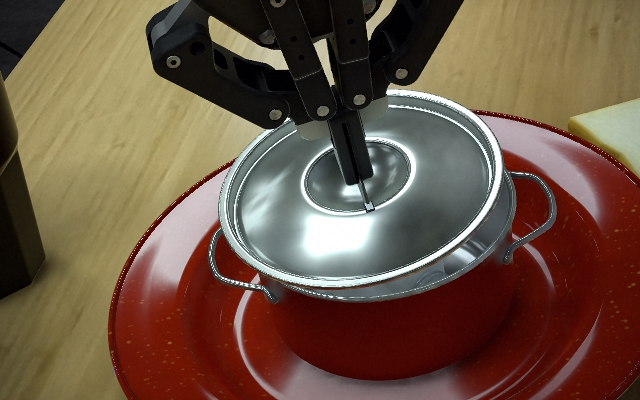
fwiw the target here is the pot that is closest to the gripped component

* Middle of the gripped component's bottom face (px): [361, 190]
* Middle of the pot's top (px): [376, 205]
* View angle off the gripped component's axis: 49°
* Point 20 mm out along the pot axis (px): [370, 169]
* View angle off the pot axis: 52°
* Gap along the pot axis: 16.5 mm
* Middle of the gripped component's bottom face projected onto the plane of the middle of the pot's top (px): [366, 220]

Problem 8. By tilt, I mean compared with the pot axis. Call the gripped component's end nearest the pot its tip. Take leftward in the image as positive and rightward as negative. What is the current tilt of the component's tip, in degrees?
-3°

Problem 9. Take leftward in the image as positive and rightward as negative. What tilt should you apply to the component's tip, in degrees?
3°

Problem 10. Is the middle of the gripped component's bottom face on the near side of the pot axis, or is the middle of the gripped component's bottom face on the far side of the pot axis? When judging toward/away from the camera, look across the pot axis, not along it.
Near side

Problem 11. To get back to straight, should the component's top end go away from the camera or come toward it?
Away

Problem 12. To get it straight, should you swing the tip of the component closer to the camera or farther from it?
closer

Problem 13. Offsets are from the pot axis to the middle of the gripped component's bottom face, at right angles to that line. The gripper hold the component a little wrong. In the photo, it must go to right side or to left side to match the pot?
Right side

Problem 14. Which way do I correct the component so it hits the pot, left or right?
right
